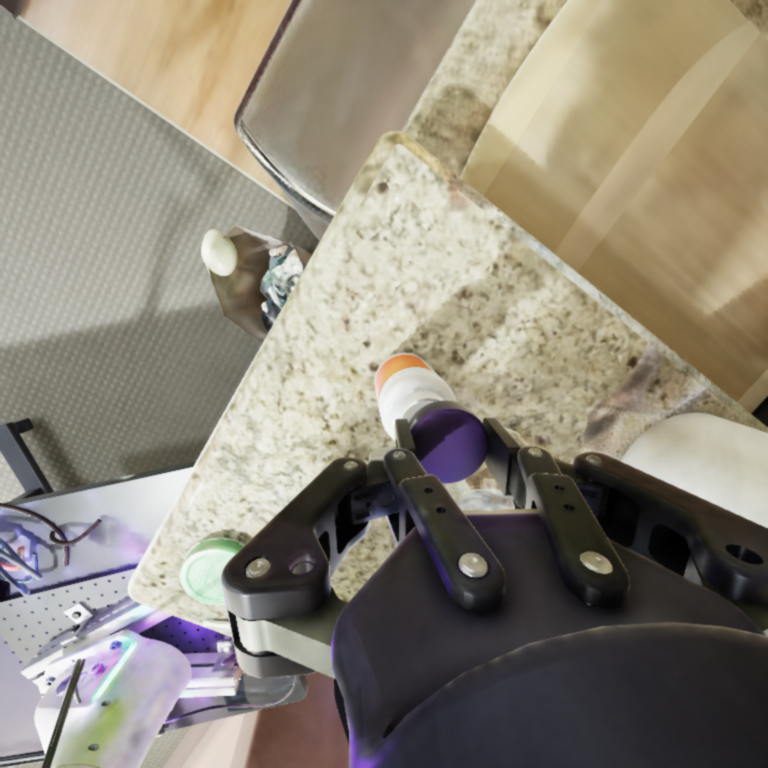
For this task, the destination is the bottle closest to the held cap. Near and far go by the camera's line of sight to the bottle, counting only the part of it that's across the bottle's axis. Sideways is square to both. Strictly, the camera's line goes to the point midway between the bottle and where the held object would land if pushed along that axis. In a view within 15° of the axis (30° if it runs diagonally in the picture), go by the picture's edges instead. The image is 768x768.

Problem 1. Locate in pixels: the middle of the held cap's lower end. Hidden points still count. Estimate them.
(442, 435)
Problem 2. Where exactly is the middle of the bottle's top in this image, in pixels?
(426, 426)
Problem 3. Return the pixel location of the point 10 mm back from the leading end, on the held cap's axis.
(446, 444)
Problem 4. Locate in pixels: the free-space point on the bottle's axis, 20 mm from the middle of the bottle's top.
(434, 441)
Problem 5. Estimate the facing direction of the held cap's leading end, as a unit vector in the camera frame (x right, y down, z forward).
[-0.06, -0.28, 0.96]
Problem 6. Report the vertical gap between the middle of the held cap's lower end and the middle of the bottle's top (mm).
19.0 mm
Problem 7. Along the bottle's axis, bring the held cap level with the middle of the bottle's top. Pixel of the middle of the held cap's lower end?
(434, 422)
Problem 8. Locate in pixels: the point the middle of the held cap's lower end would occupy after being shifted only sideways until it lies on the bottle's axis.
(433, 440)
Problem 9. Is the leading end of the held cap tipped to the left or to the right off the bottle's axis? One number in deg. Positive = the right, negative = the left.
1.1
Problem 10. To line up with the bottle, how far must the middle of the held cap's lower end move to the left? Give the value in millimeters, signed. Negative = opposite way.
5.0
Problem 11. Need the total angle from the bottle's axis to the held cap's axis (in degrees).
1.1°
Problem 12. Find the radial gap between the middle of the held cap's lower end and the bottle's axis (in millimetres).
5.0 mm
